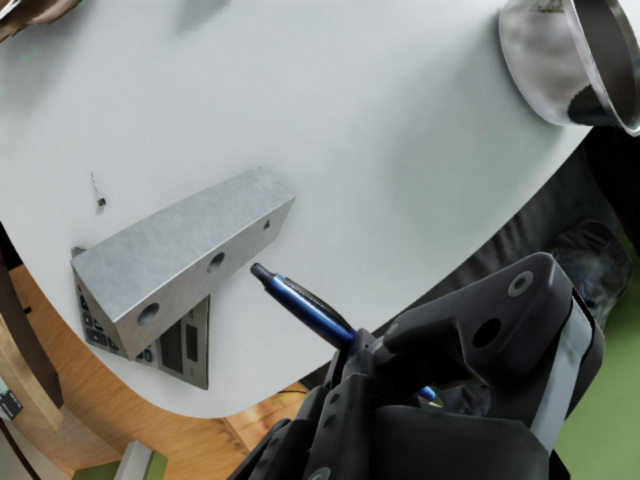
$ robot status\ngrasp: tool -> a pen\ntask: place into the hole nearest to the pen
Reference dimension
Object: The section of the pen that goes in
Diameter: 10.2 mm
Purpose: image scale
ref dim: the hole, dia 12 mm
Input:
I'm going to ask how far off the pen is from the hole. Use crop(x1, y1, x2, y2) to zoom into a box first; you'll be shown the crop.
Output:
crop(190, 200, 330, 340)
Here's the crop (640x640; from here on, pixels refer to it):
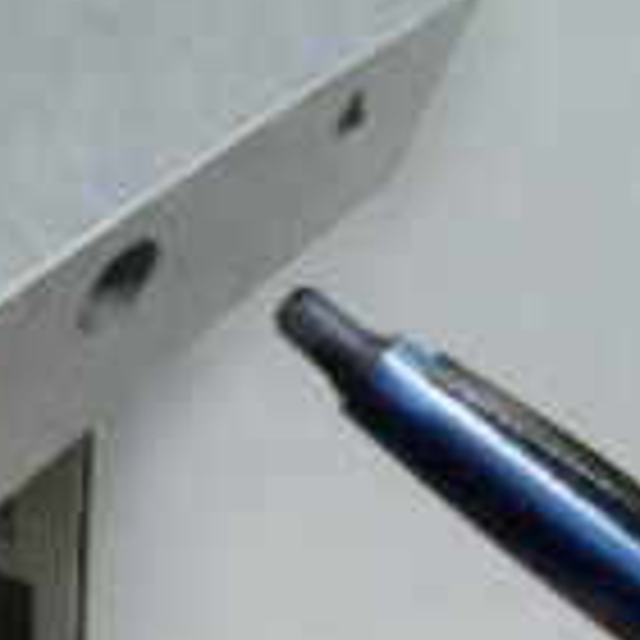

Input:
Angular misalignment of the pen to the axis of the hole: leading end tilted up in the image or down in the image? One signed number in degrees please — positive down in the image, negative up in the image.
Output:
-1

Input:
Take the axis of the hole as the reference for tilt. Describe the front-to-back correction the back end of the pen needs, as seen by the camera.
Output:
Leaning toward the camera

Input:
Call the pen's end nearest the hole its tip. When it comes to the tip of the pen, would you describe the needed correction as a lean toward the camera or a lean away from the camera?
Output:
Away

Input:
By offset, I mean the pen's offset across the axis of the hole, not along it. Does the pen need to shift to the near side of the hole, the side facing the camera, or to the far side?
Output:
near

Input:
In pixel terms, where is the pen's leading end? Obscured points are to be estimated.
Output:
(283, 299)

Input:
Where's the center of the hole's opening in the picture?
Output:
(118, 286)

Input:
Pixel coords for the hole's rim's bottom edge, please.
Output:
(80, 333)

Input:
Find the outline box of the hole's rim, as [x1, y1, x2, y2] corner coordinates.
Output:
[76, 238, 158, 334]

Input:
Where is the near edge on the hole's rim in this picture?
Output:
(100, 274)

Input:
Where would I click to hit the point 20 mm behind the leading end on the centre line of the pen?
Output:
(437, 425)

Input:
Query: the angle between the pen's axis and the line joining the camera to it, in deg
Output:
89

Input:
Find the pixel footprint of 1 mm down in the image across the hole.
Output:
10.0

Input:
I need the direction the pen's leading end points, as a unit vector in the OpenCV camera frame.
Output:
[-0.76, -0.64, -0.11]

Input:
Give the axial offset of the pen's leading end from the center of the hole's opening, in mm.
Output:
13.2
